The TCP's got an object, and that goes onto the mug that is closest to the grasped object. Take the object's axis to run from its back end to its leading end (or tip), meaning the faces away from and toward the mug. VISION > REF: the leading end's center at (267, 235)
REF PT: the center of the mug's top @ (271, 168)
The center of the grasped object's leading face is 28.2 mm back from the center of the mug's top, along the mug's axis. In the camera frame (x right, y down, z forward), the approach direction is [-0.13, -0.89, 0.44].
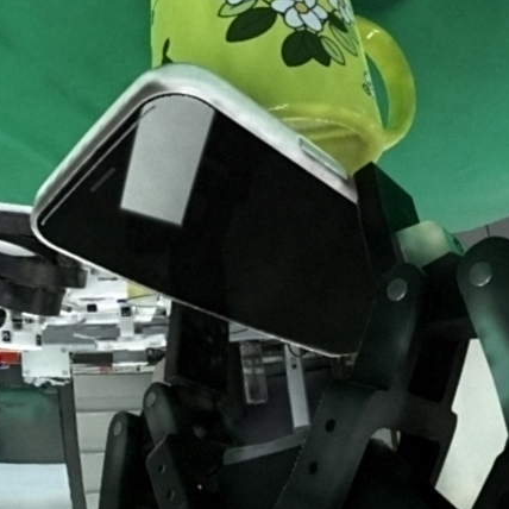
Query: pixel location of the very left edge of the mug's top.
(157, 182)
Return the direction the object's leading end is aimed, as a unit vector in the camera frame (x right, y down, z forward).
[-0.08, -0.68, 0.72]
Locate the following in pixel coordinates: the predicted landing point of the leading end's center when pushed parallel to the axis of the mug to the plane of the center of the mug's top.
(256, 153)
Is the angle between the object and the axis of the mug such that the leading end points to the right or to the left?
right
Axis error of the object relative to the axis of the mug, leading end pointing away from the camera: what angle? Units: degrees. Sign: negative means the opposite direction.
20
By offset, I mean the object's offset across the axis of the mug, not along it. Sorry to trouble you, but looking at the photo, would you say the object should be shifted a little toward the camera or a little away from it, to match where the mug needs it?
away
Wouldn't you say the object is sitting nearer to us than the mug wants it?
Yes
